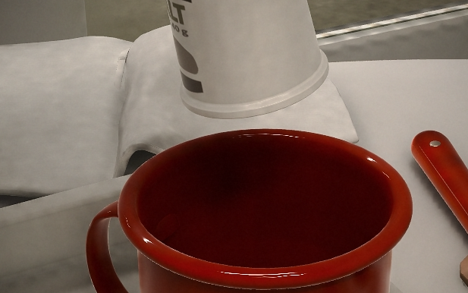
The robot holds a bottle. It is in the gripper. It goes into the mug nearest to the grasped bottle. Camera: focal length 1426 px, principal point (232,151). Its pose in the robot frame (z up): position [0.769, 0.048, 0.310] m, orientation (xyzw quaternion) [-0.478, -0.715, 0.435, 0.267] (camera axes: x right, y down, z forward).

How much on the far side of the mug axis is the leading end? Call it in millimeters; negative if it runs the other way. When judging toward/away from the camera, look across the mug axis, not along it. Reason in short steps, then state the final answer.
Leading end at (254,82), mug at (266,195)
Gap along the axis ≈ 36.8 mm
Pushed straight in, it lands at (257,187)
Its miss has a component of 7.8 px away from the camera
Scale that way ≈ 1.61 px/mm
Offset = 7.8 / 1.61 = 4.8 mm
Final answer: +4.8
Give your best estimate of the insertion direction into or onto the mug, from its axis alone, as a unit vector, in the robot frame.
[0.00, 0.00, -1.00]
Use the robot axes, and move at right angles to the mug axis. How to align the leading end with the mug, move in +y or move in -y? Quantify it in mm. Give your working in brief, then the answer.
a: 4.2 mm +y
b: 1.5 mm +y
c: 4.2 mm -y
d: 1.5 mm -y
Move right ≈ 2.5 mm, along [-0.40, 0.92, 0.00]
Move away from the camera ≈ -4.8 mm, along [-0.92, -0.40, 0.00]
y: 2.5 × 0.92 + -4.8 × -0.4 = 4.2 mm
Final answer: a
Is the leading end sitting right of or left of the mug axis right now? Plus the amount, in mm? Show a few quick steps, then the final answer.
Leading end at (254,82), mug at (266,195)
Gap along the axis ≈ 36.8 mm
Pushed straight in, it lands at (257,187)
Its miss has a component of 8.0 px left
Scale that way ≈ 3.21 px/mm
Offset = 8.0 / 3.21 = 2.5 mm
Final answer: Left, 2.5 mm
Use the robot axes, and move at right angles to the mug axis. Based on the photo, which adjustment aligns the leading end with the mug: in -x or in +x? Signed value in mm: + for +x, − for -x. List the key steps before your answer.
Move right ≈ 2.5 mm, along [-0.40, 0.92, 0.00]
Move away from the camera ≈ -4.8 mm, along [-0.92, -0.40, 0.00]
x: 2.5 × -0.4 + -4.8 × -0.92 = 3.4 mm
Final answer: +3.4
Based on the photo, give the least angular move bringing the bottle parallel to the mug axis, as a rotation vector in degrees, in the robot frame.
[-9, -4, 0]
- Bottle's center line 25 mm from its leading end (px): (237,7)
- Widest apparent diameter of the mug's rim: 260 px
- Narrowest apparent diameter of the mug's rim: 132 px
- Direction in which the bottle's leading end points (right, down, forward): [0.21, 0.86, 0.47]
